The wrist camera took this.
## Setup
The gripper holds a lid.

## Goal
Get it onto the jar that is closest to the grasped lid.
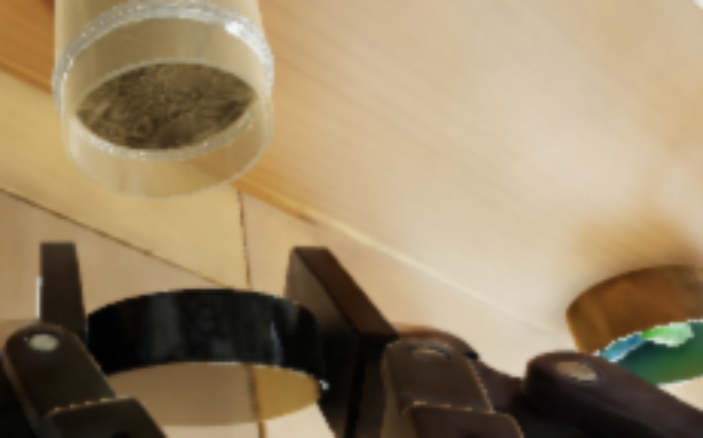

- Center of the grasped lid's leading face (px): (192, 333)
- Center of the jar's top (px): (167, 135)
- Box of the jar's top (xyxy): [62, 57, 274, 200]
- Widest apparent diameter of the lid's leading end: 244 px
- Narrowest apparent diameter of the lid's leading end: 81 px
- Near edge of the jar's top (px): (158, 57)
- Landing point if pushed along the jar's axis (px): (178, 206)
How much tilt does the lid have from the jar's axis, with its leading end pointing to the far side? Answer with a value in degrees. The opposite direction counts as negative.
-10
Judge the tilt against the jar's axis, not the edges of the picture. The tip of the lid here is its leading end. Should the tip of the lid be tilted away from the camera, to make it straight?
Yes
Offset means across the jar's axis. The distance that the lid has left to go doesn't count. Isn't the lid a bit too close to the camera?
No
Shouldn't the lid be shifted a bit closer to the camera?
Yes
